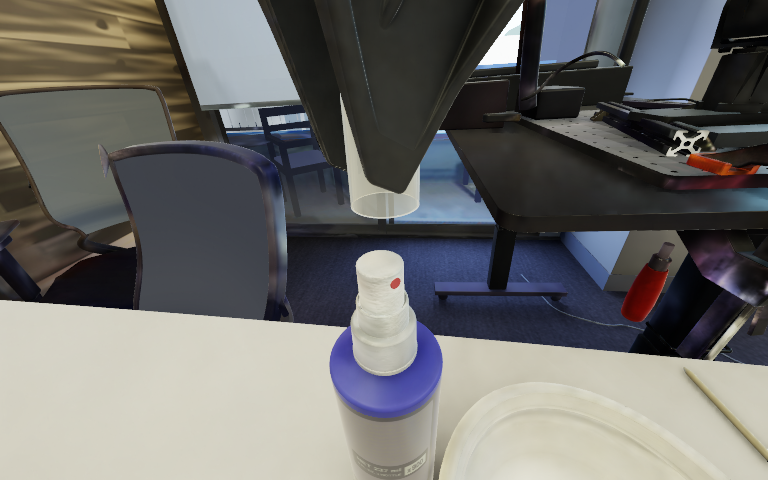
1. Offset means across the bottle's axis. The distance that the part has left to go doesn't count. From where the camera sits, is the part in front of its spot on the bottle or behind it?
behind

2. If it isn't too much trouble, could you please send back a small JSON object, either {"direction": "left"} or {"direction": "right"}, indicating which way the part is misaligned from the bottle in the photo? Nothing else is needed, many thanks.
{"direction": "right"}
